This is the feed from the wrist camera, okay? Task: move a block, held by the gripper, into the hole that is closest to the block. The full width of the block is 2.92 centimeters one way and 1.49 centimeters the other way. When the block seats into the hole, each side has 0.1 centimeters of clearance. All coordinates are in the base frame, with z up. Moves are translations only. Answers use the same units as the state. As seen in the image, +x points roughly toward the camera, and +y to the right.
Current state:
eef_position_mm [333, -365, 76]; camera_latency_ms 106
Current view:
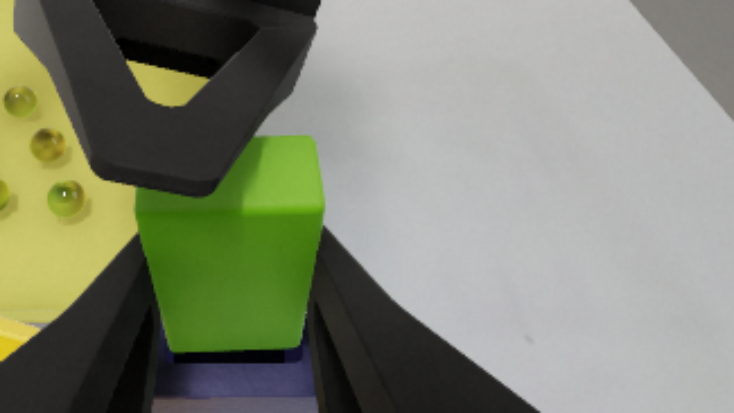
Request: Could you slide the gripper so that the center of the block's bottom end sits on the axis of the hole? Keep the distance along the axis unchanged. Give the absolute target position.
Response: [333, -365, 76]
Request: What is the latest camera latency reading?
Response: 106 ms
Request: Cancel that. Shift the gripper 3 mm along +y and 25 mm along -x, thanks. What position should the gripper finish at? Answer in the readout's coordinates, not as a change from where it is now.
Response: [308, -362, 76]
